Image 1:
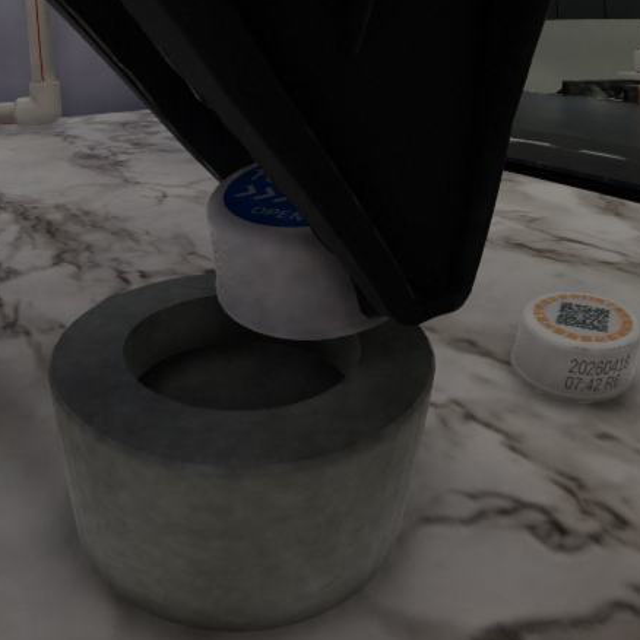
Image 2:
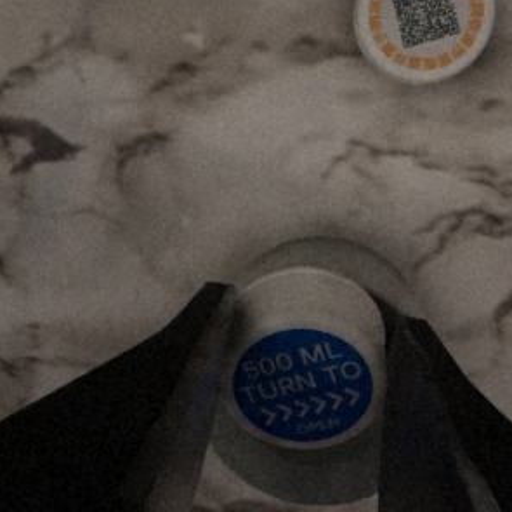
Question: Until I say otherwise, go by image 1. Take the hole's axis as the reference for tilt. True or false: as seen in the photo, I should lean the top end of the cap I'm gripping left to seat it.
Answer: False
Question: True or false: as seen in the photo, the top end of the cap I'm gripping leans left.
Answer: True
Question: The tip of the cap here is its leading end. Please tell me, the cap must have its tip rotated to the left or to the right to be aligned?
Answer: To the left.
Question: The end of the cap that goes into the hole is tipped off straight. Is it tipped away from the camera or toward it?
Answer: away
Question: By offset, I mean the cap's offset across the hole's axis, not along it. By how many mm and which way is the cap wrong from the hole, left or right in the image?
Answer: 11 mm right
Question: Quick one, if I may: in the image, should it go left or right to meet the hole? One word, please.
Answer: left
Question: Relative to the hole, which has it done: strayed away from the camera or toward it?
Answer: away
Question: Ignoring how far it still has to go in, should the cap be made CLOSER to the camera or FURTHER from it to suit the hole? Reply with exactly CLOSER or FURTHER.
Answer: CLOSER
